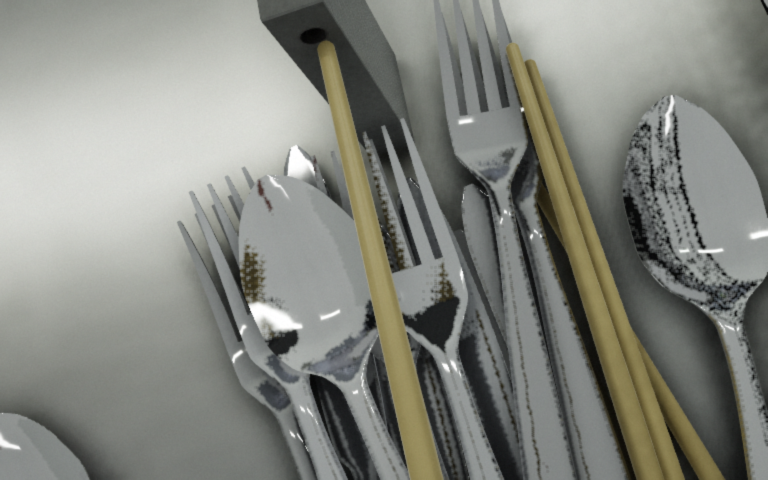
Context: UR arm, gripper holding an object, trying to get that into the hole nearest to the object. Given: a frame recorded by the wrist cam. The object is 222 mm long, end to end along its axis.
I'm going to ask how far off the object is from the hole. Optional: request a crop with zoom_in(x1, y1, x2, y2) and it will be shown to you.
zoom_in(260, 10, 410, 160)
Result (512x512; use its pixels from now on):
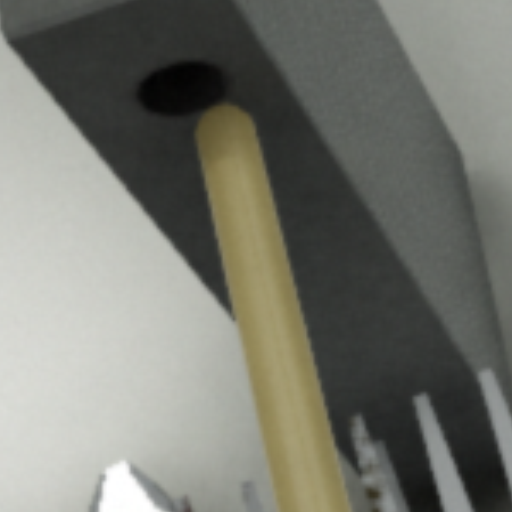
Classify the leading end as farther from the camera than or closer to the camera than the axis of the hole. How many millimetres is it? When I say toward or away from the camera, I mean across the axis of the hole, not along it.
farther, 1.6 mm
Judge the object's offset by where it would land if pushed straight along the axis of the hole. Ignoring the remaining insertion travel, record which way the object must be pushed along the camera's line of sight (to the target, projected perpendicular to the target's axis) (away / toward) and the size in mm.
Toward, 1.6 mm
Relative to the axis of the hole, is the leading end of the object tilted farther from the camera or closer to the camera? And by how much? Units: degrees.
farther, 1.9 degrees
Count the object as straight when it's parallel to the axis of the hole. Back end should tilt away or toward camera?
away
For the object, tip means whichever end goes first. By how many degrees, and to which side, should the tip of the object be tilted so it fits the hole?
1.9° to the right
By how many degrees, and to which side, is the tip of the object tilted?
1.9° to the left
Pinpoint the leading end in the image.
x=221, y=115
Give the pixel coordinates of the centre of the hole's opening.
x=182, y=89
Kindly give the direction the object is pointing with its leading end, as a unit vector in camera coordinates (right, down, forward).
[-0.22, -0.92, 0.33]
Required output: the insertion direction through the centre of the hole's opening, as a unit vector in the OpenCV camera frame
[-0.19, -0.93, 0.30]
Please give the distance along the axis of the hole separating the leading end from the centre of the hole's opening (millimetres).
1.5 mm
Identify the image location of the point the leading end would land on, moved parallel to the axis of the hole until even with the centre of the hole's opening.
x=217, y=95
